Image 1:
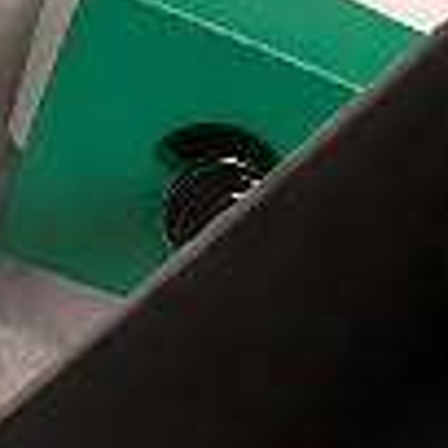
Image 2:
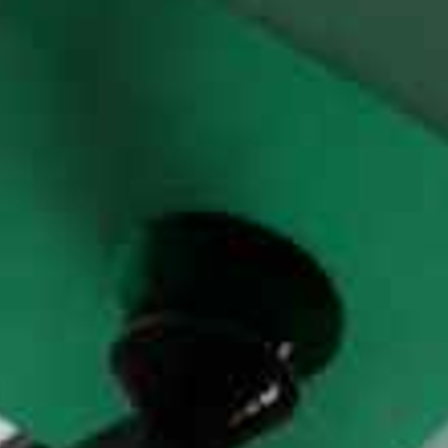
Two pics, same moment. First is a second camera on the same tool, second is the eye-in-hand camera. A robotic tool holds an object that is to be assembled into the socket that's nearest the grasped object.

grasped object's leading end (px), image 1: (215, 198)
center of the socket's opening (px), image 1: (213, 181)
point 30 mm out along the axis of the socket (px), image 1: (195, 352)
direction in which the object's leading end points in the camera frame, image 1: [-0.20, -0.57, 0.80]
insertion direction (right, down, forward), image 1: [0.08, -0.63, 0.77]
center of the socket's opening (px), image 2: (227, 304)
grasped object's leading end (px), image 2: (214, 335)
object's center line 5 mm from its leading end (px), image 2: (199, 389)
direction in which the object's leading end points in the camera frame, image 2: [0.26, -0.76, 0.60]
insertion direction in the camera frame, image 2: [0.33, -0.54, 0.77]
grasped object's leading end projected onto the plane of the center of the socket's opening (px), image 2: (226, 308)
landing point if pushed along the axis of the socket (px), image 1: (216, 182)
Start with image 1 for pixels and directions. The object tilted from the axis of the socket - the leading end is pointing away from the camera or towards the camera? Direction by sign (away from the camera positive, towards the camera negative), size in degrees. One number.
5.0
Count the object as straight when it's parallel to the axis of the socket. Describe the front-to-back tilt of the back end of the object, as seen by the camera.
Leaning toward the camera
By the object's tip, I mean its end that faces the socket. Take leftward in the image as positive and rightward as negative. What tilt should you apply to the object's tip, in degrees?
-15.6°
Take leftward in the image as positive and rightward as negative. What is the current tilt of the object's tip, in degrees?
15.6°
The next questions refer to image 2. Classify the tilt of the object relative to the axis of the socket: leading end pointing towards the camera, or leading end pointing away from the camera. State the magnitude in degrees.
14.7° towards
